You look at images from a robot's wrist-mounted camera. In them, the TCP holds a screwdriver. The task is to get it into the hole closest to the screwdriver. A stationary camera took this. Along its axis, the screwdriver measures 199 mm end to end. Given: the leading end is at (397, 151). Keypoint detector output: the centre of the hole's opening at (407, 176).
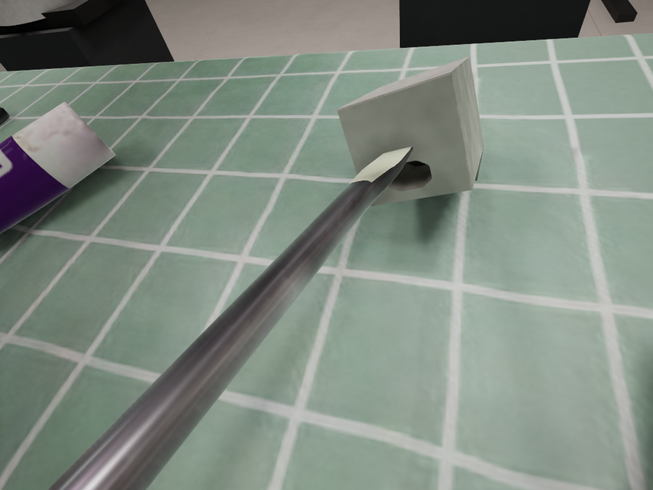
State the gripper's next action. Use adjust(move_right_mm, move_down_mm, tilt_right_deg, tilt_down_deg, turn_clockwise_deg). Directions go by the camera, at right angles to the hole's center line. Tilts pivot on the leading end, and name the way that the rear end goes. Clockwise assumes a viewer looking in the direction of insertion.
adjust(1.3, 10.0, 1, -1, 0)
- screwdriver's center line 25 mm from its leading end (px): (363, 190)
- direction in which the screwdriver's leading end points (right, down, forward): [0.42, -0.50, 0.75]
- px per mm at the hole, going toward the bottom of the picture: 3.3
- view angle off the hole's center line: 23.6 deg
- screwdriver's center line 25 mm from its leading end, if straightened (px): (364, 188)
